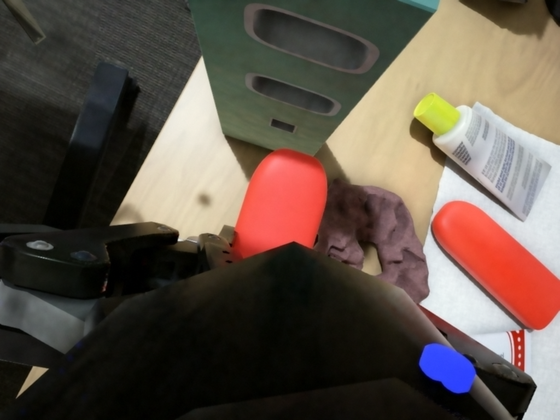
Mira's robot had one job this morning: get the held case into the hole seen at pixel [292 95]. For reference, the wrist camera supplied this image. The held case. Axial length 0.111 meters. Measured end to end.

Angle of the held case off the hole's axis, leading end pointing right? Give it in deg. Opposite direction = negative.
0

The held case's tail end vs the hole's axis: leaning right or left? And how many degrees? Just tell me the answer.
0 degrees

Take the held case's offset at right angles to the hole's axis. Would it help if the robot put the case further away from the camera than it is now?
No

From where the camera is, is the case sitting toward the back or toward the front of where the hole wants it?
back

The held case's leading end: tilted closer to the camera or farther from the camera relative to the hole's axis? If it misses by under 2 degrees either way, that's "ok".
Closer

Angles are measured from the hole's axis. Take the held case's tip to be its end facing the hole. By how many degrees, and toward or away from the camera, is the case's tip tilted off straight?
13 degrees, toward the camera.
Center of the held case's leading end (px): [300, 152]
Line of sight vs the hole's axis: 67 degrees
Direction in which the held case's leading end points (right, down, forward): [0.29, -0.95, -0.14]
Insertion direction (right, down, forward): [0.29, -0.95, 0.09]
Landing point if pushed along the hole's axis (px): [311, 113]
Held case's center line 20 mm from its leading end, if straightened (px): [288, 191]
